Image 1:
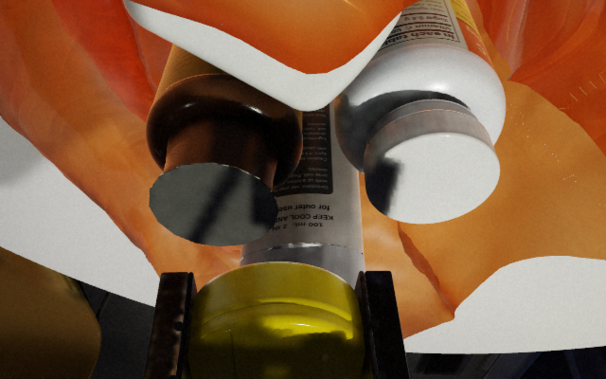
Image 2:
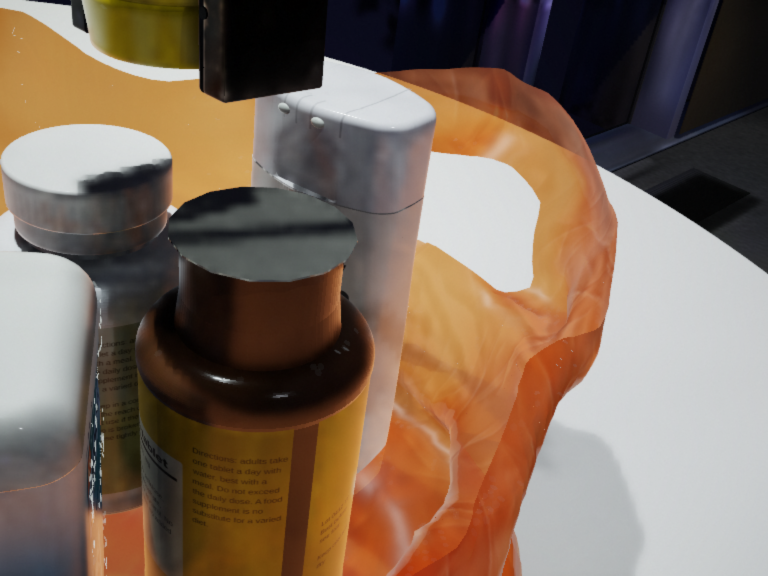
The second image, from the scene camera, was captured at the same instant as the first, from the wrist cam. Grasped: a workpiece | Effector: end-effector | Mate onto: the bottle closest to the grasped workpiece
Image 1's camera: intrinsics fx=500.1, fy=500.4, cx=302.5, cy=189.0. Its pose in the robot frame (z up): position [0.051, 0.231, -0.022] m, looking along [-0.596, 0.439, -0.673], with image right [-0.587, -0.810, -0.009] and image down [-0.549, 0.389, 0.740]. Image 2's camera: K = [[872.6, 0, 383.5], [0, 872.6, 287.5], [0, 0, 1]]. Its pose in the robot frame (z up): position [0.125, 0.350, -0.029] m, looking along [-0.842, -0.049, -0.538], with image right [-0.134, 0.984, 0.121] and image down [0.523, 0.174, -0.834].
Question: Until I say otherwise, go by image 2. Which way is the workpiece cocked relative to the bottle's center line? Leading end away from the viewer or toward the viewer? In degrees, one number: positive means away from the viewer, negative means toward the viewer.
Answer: 0
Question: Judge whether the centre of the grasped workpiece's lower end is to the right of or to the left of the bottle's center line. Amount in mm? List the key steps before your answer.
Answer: Leading end at x=201, y=32, bottle at x=263, y=229
Gap along the axis ≈ 33.3 mm
Pushed straight on, it lands at x=199, y=192
Its miss has a component of 64.9 px to the left
Scale that way ≈ 5.05 px/mm
Offset = 64.9 / 5.05 = 12.9 mm
Final answer: 12.9 mm left
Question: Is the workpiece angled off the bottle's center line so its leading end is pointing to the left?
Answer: no
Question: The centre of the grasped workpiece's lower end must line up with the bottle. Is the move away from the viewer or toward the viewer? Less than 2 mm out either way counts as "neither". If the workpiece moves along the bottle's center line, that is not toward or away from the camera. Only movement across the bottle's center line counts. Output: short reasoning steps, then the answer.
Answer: Image 2: leading end at x=201, y=32, bottle at x=263, y=229
Image 1: leading end at x=276, y=313, bottle at x=214, y=208
Let g be the gap along the axis, d the offset away from image 2's camera, and s the offset to the right in image 2
s ≈ -12.9 mm
In image 2 it looks 35.8 mm out along the axis: 0.87 g + 0.49 d + 0.02 s = 35.8
In image 1 it looks 18.6 mm across the axis (right is positive): 0.9 d - 0.43 s = 18.6
Solving: g = 33.3 mm, d = 14.5 mm
Final answer: toward
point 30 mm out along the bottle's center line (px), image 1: x=198, y=302
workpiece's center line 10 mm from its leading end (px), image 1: x=276, y=351
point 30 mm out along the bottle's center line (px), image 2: x=271, y=82
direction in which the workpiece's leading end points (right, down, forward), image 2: [-0.03, 0.83, 0.55]
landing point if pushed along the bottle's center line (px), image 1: x=281, y=207
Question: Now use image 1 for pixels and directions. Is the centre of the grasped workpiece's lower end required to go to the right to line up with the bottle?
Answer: no
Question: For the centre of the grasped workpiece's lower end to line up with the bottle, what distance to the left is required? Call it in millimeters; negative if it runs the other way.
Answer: 19.0
